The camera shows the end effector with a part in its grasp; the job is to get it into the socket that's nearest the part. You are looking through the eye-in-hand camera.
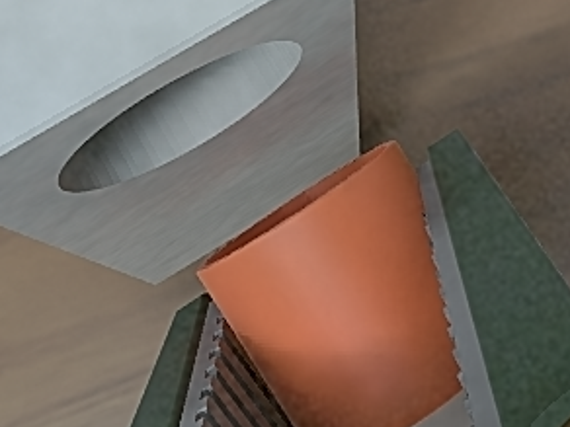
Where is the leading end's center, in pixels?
[296, 203]

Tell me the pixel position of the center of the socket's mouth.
[184, 118]

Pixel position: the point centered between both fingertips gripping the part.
[369, 307]

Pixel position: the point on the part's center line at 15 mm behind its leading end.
[366, 313]

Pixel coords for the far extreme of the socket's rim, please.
[202, 143]

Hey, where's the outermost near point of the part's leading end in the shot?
[303, 208]

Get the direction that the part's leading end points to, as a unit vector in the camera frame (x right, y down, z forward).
[-0.54, -0.84, 0.05]

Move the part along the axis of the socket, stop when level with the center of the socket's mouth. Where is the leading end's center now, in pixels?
[249, 124]

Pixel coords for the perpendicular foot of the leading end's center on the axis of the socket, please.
[236, 209]

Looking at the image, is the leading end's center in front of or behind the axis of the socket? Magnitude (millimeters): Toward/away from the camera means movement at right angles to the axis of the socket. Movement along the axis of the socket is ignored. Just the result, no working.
18.1 mm behind

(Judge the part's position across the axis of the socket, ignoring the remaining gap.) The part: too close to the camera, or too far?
Too far

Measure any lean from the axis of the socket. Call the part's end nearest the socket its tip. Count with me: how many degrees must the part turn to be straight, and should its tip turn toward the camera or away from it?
12 degrees, away from the camera.

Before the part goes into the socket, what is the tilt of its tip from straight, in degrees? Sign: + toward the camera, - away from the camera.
+12°

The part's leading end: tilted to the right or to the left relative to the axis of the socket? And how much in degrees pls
2° left

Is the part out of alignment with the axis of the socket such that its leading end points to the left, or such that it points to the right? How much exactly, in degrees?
2° left

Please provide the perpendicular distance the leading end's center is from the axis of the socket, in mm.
19.0
